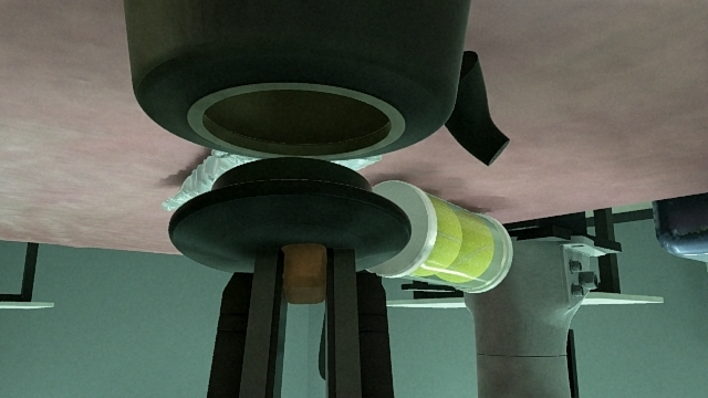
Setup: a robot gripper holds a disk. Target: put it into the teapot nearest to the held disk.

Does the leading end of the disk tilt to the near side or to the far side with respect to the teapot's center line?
Far side
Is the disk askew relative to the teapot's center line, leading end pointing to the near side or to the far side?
Far side
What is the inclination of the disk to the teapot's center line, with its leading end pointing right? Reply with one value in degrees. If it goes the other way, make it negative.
-1
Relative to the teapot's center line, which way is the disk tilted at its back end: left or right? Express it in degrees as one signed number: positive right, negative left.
1
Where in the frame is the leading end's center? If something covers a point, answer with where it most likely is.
(293, 196)
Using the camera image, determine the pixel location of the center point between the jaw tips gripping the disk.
(305, 292)
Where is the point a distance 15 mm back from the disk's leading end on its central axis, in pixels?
(292, 249)
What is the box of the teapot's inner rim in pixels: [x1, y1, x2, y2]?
[202, 90, 391, 156]
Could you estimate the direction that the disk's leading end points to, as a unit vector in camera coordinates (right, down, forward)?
[-0.04, -0.90, 0.43]
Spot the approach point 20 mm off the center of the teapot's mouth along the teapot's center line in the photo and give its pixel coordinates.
(296, 200)
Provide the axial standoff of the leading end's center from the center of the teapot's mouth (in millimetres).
19.0 mm
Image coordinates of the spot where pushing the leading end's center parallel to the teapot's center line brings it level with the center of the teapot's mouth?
(295, 128)
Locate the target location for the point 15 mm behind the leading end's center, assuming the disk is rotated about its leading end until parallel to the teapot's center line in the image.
(291, 253)
